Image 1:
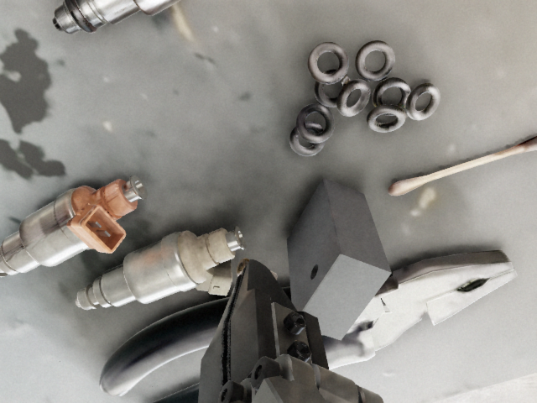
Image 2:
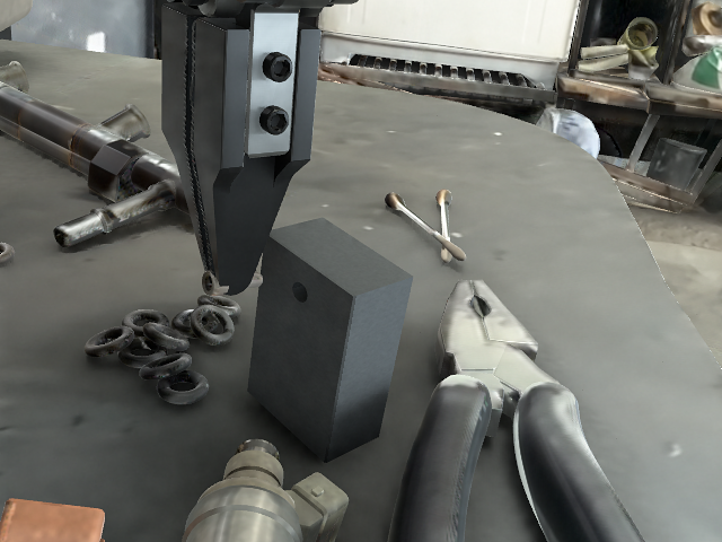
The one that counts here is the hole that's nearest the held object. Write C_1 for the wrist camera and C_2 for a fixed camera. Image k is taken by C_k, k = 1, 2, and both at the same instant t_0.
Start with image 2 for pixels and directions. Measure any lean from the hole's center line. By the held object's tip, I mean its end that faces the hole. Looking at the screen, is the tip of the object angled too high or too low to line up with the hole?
Too low
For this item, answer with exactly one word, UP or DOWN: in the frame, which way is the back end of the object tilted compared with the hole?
UP
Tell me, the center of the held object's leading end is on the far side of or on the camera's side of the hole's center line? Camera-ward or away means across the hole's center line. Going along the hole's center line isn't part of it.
camera's side
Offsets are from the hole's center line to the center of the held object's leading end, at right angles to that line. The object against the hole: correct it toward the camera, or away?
away
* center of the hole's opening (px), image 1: (314, 271)
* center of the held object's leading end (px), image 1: (275, 279)
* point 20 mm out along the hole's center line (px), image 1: (263, 253)
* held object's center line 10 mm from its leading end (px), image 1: (249, 270)
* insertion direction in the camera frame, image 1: [0.91, 0.35, 0.23]
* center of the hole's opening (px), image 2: (299, 292)
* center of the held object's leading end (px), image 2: (259, 279)
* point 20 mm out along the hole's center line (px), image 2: (232, 313)
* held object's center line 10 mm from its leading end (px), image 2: (221, 281)
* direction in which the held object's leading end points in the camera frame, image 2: [0.77, -0.05, 0.63]
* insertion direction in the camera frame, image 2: [0.73, -0.23, 0.64]
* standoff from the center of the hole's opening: 0.0148 m
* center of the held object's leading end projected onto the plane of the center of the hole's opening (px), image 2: (309, 264)
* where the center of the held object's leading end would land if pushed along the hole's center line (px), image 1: (314, 292)
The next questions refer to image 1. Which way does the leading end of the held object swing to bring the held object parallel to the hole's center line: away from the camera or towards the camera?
towards
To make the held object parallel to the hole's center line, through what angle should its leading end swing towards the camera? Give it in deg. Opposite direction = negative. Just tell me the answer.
10
